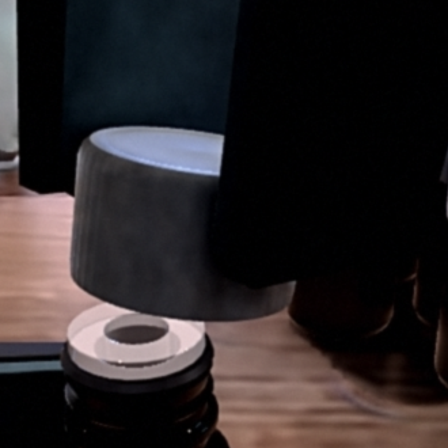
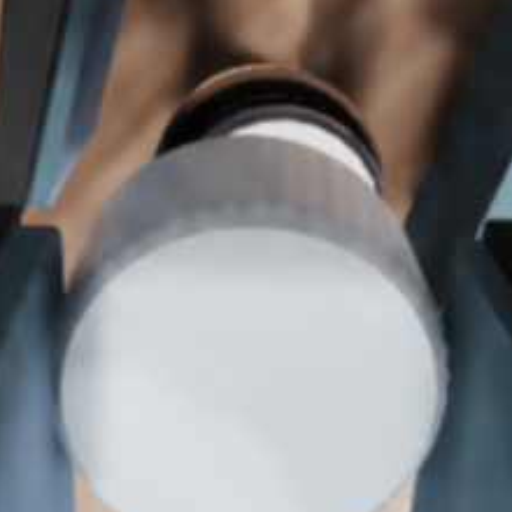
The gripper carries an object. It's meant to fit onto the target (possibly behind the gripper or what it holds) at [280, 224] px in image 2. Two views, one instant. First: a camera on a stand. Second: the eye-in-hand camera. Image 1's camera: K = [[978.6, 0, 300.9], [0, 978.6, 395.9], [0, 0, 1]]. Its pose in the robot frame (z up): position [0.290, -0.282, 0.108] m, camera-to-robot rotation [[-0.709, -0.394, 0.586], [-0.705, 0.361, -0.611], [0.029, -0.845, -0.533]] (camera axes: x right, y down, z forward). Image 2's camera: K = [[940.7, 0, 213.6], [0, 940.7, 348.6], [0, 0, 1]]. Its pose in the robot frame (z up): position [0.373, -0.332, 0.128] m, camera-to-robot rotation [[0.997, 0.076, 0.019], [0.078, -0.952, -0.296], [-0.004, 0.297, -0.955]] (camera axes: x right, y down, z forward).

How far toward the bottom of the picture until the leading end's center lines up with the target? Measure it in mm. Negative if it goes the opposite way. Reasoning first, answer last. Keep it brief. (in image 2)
Leading end at (243, 301), target at (280, 224)
Gap along the axis ≈ 5.7 mm
Pushed straight on, it lands at (242, 285)
Its miss has a component of 60.7 px toward the bottom of the picture
Scale that way ≈ 11.56 px/mm
Offset = 60.7 / 11.56 = 5.3 mm
Answer: -5.3
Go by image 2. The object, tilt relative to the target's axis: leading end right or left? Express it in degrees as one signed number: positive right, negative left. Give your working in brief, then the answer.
Leading end at (243, 301)
10 mm back along its center line: (246, 360)
If it were straight, that would be at (247, 336)
The difference has a component of 0.9 px left
At about 14.19 px/mm, that's 0.9 / 14.19 = 0.1 mm
Its rear end leans asin(0.1 / 10) = 1° that way, so its leading end points right
Answer: +1
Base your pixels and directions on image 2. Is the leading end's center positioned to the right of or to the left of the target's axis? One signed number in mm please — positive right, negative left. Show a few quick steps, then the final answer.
Leading end at (243, 301), target at (280, 224)
Gap along the axis ≈ 5.7 mm
Pushed straight on, it lands at (242, 285)
Its miss has a component of 37.1 px left
Scale that way ≈ 11.74 px/mm
Offset = 37.1 / 11.74 = 3.2 mm
Answer: -3.2
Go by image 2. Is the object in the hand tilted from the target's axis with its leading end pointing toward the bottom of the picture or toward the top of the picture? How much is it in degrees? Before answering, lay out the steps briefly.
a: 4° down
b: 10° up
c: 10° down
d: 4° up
Leading end at (243, 301)
10 mm back along its center line: (246, 360)
If it were straight, that would be at (247, 336)
The difference has a component of 24.6 px toward the bottom of the picture
At about 13.55 px/mm, that's 24.6 / 13.55 = 1.8 mm
Its rear end leans asin(1.8 / 10) = 10° that way, so its leading end points toward the top of the picture
Answer: b
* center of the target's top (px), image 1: (136, 328)
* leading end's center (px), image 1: (183, 281)
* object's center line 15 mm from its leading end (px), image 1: (196, 159)
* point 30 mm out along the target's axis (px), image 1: (119, 82)
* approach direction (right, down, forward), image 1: [-0.03, 0.85, 0.53]
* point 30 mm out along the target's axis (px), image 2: (315, 319)
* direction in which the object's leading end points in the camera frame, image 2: [0.01, -0.47, 0.88]
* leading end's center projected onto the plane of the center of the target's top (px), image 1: (184, 322)
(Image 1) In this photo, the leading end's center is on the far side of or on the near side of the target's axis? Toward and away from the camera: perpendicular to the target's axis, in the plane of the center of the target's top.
far side
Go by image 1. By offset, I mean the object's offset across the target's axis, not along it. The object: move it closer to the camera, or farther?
Closer
